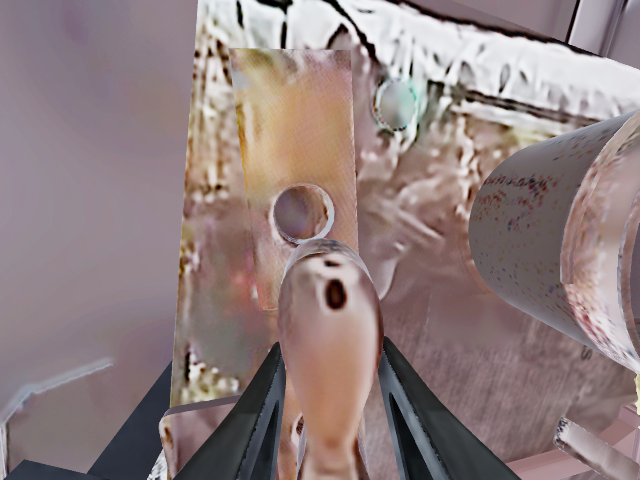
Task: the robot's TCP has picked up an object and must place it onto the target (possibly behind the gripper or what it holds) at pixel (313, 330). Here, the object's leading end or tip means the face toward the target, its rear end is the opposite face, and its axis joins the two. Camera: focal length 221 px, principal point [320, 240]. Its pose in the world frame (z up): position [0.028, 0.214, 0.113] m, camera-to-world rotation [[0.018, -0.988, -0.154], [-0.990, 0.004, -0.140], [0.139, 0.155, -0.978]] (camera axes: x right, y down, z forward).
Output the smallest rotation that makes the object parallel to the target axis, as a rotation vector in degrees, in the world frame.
[9, 0, 0]

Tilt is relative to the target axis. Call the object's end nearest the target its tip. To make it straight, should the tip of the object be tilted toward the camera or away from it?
The tip should be tilted 2° toward the camera.

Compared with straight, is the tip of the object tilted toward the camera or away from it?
The tip is tilted 2° away from the camera.

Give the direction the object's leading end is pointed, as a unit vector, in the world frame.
[-0.01, -0.16, -0.99]

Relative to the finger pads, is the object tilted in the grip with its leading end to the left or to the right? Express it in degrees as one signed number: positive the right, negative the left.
0

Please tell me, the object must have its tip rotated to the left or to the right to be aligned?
To the left.

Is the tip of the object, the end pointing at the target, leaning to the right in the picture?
Yes

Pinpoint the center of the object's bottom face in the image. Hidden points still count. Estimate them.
[326, 364]

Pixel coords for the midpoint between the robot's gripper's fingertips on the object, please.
[331, 348]

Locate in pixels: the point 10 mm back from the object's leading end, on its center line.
[326, 381]

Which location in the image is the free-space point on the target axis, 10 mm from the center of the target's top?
[315, 340]

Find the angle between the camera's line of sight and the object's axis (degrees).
38

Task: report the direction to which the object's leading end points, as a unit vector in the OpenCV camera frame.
[0.03, -0.15, 0.99]

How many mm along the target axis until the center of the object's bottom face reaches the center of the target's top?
29.4 mm

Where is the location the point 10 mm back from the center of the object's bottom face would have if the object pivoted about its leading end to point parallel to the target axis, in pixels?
[330, 381]

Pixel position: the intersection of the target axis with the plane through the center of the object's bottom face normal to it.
[320, 365]

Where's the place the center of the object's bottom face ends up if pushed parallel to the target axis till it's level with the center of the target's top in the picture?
[318, 330]
